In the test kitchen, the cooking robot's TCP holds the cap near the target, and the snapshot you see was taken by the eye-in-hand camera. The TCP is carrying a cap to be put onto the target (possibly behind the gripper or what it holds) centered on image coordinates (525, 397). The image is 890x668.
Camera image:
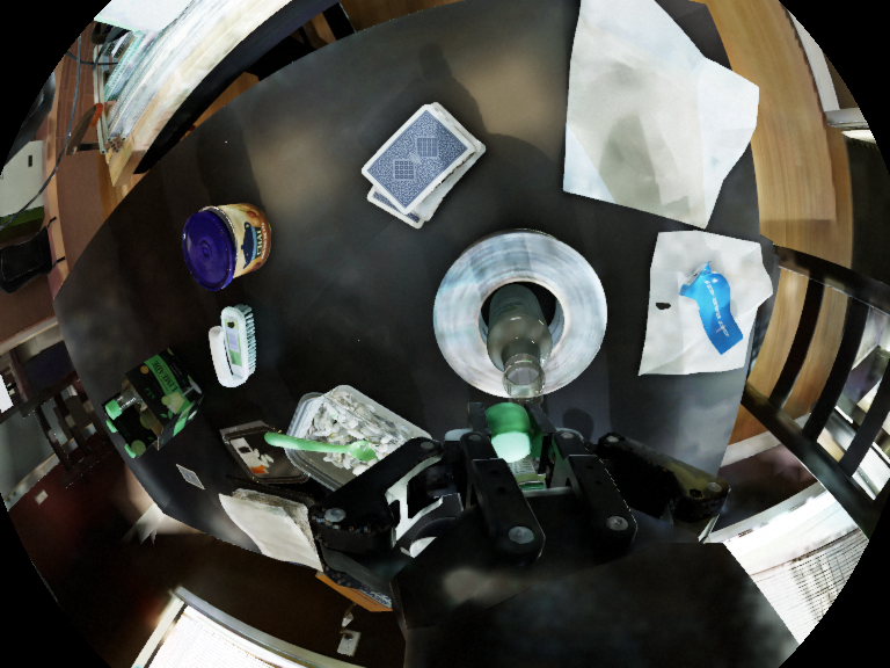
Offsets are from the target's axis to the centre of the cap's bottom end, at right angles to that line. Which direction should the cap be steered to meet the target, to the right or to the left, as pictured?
It should be steered to the right.
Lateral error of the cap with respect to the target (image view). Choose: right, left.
Left
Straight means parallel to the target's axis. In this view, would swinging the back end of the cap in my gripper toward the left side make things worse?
No
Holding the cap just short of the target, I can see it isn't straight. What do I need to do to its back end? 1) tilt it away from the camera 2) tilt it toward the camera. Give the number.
2
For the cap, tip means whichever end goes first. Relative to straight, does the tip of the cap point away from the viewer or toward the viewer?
toward
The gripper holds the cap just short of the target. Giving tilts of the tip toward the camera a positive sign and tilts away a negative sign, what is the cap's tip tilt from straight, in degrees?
+8°
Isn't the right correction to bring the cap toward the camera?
Yes
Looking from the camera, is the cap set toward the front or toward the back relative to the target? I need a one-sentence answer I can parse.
It is set toward the back.
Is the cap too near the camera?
No
